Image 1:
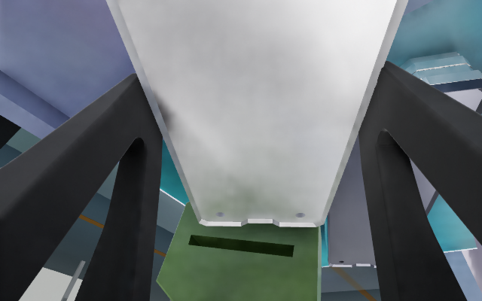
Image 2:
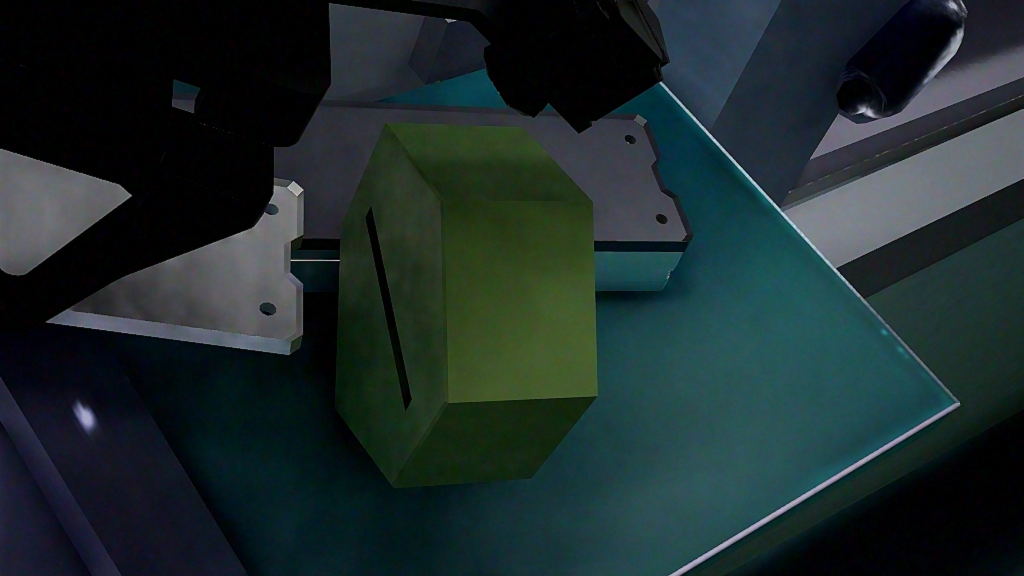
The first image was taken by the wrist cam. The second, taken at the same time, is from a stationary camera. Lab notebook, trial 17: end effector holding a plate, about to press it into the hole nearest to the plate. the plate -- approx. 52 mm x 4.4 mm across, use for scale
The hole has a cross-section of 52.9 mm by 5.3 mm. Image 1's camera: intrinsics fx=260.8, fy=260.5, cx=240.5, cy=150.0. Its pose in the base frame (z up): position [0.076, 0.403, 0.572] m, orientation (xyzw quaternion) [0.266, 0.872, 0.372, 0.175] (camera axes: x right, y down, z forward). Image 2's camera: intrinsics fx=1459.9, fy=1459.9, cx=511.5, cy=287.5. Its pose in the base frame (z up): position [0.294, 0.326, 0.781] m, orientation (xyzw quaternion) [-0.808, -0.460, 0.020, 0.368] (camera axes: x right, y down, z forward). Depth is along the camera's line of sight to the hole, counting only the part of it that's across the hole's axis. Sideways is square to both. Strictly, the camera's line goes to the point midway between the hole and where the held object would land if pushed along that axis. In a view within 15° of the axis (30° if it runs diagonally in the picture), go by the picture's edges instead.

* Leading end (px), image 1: (260, 221)
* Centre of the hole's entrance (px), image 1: (237, 245)
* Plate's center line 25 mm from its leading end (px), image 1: (259, 189)
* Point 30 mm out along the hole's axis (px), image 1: (218, 214)
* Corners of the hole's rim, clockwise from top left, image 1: (191, 234), (294, 245), (293, 257), (187, 244)
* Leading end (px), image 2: (302, 265)
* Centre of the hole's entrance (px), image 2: (387, 304)
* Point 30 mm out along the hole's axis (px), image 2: (260, 307)
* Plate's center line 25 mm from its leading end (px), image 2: (194, 248)
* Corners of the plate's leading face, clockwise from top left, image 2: (304, 184), (304, 338), (299, 351), (301, 197)
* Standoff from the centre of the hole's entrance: 17.1 mm
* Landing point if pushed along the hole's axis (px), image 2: (372, 264)
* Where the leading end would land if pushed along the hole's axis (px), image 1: (267, 238)

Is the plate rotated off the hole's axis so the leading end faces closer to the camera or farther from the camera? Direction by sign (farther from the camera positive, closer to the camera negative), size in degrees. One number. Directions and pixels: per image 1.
6

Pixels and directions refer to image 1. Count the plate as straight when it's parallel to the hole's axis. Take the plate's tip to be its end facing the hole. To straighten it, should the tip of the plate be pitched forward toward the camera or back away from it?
The tip should be pitched forward toward the camera.

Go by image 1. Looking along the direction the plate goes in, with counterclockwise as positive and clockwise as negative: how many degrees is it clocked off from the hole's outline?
10°

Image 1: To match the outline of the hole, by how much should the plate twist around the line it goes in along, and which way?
Clockwise, 10°.

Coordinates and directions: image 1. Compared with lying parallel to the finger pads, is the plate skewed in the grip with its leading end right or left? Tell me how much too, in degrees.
0°

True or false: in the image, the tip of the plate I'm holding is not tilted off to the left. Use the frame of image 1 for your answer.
False

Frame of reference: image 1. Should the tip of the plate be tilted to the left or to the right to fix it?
The tip should be tilted to the right.
